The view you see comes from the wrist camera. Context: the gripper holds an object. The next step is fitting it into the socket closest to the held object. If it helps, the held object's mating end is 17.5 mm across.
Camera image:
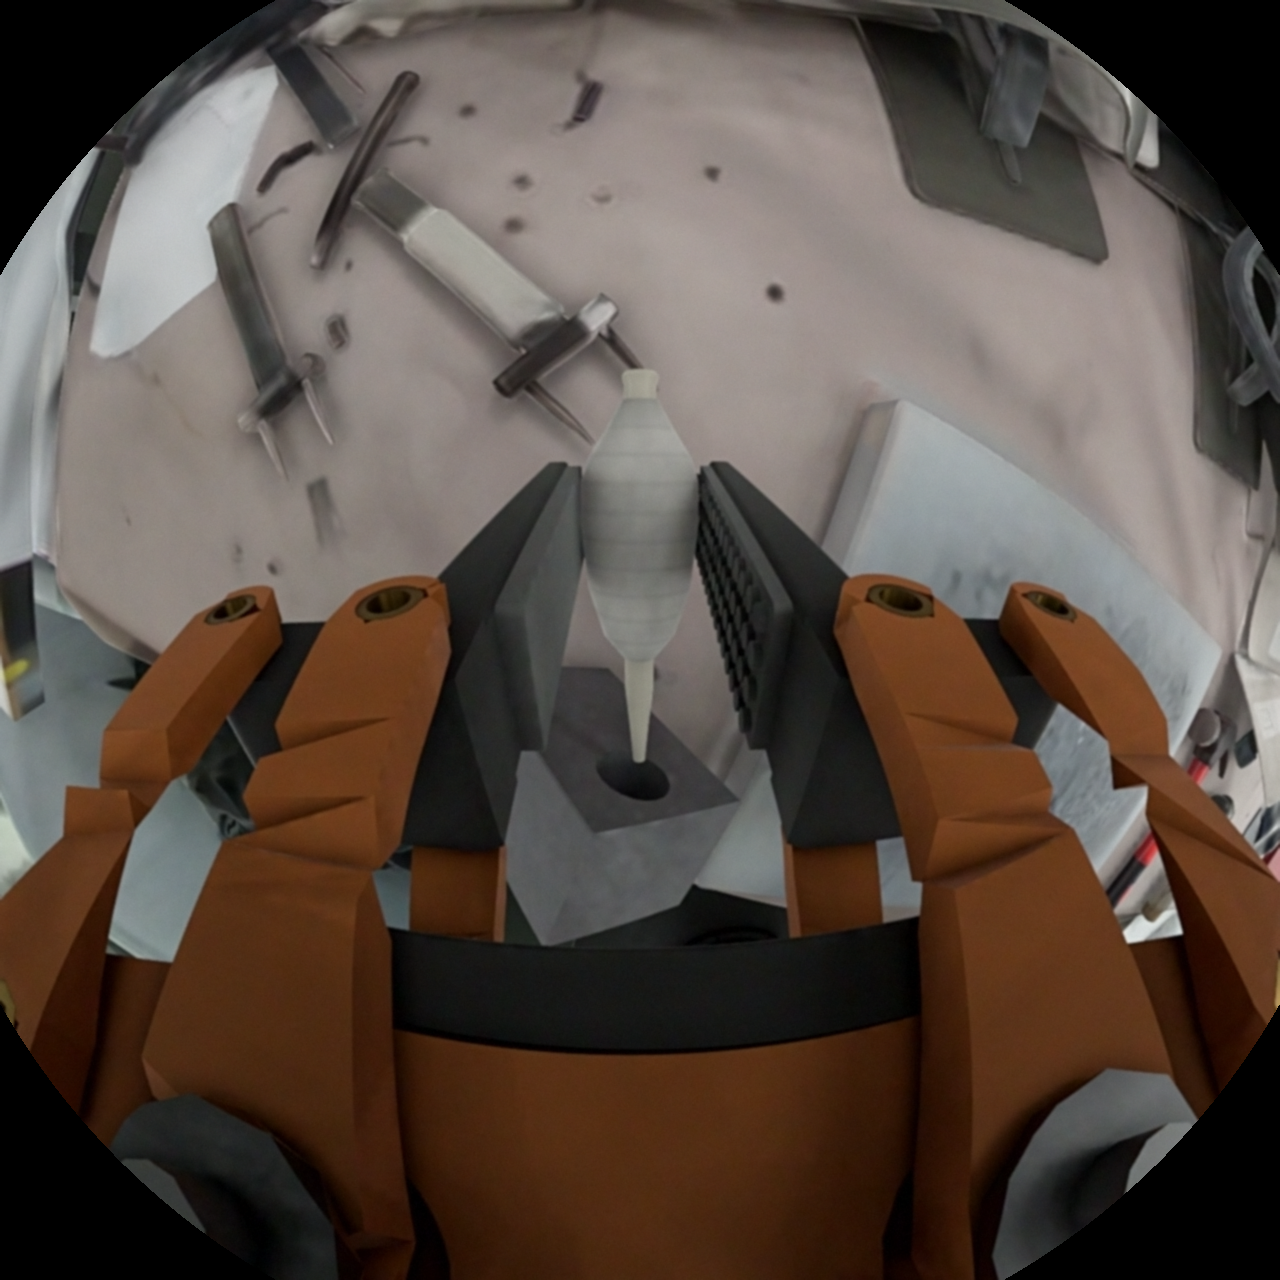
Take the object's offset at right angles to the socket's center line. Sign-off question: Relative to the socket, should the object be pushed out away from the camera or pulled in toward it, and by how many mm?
In toward the camera, 1 mm
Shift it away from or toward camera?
Toward
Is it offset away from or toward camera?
Away
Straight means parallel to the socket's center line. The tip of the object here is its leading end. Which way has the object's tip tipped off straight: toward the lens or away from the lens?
Away from the lens, by 5°.
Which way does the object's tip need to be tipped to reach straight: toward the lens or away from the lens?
Toward the lens, by 5°.
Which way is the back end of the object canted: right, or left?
It's canted left.
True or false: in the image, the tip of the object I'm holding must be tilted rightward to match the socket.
False
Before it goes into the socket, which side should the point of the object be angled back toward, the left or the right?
It should be angled back toward the left.
